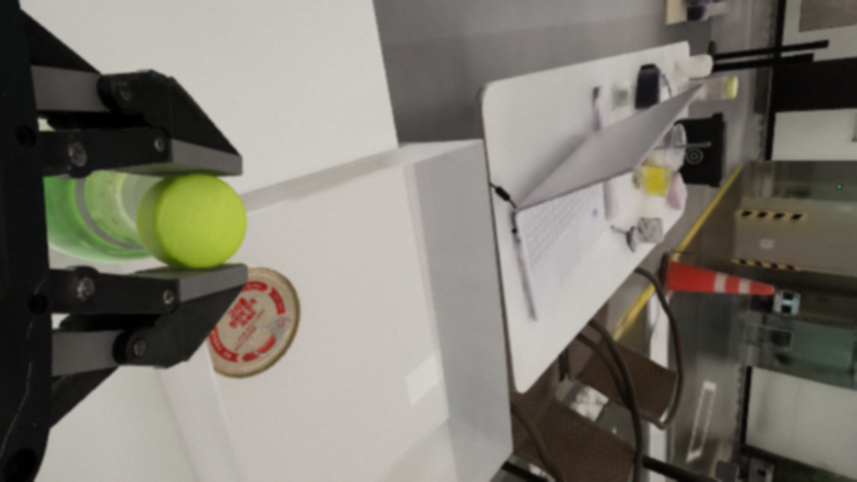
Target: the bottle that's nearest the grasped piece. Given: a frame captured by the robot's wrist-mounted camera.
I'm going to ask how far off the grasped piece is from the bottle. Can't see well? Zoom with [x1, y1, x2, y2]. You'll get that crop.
[80, 110, 290, 320]
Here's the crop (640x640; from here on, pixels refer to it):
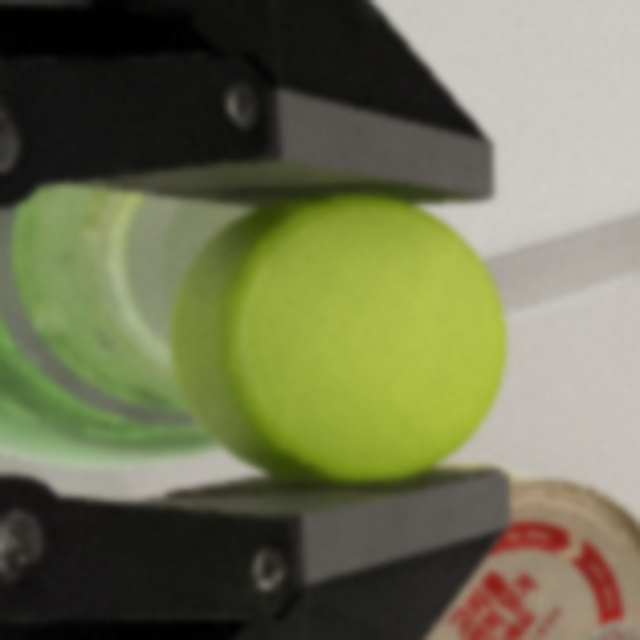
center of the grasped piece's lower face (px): [323, 340]
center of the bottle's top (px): [289, 267]
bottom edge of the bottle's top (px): [270, 381]
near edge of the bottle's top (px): [161, 246]
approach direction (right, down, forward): [-0.76, -0.11, 0.64]
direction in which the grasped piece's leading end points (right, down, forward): [-0.79, -0.01, 0.62]
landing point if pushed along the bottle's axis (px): [273, 331]
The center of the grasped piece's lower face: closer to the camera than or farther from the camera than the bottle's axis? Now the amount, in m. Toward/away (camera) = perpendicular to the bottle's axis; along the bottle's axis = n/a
closer, 0.001 m
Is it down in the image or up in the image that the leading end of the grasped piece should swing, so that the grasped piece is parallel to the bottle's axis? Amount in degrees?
up, 6 degrees
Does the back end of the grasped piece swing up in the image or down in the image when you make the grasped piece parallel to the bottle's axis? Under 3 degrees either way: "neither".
down
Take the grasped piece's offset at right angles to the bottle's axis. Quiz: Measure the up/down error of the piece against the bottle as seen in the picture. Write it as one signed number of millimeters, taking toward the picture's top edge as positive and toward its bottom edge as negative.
-7 mm
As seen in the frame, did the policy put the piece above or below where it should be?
Below
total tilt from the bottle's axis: 6 degrees
